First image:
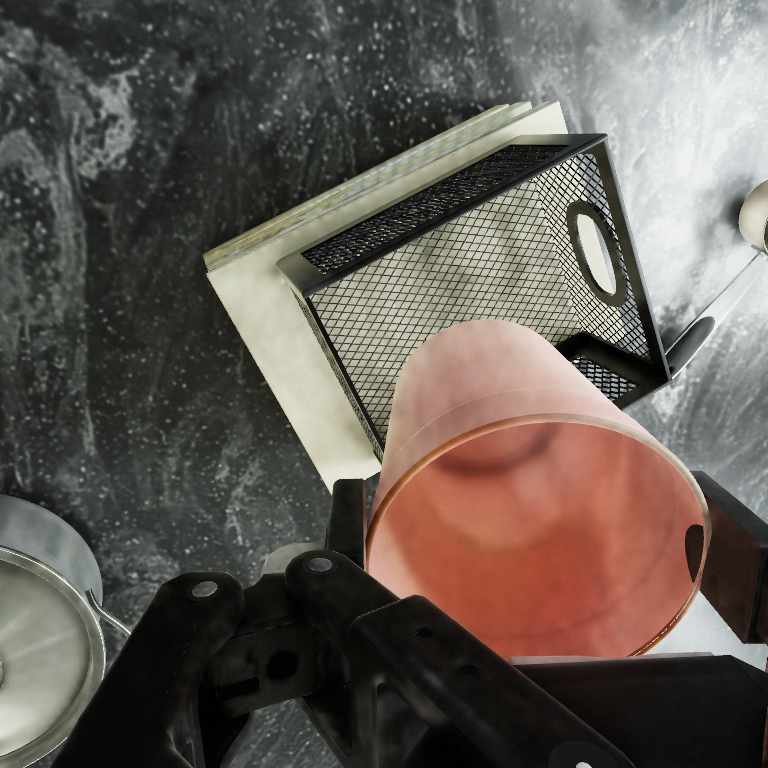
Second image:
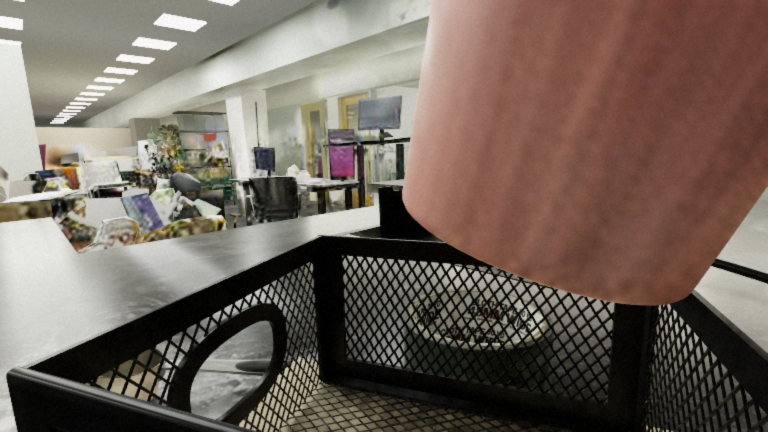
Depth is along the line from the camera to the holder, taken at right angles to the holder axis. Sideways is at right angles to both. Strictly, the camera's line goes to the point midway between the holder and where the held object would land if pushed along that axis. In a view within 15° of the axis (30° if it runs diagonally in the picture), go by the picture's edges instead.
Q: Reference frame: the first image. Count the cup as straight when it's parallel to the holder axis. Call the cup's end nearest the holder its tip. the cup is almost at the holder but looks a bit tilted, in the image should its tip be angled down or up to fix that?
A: its tip should be angled down.
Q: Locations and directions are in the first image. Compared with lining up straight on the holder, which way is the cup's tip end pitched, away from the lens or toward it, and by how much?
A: Away from the lens, 9°
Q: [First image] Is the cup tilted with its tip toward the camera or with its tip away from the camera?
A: It's tilted 9° with its tip away from the camera.
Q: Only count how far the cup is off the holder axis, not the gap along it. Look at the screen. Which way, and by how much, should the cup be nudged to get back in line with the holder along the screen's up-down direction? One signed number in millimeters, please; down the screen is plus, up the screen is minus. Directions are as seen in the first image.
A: -20.4 mm
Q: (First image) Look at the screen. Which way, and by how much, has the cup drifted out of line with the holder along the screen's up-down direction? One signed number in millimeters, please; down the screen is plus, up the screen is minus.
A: +20.4 mm
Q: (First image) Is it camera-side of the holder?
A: Yes.
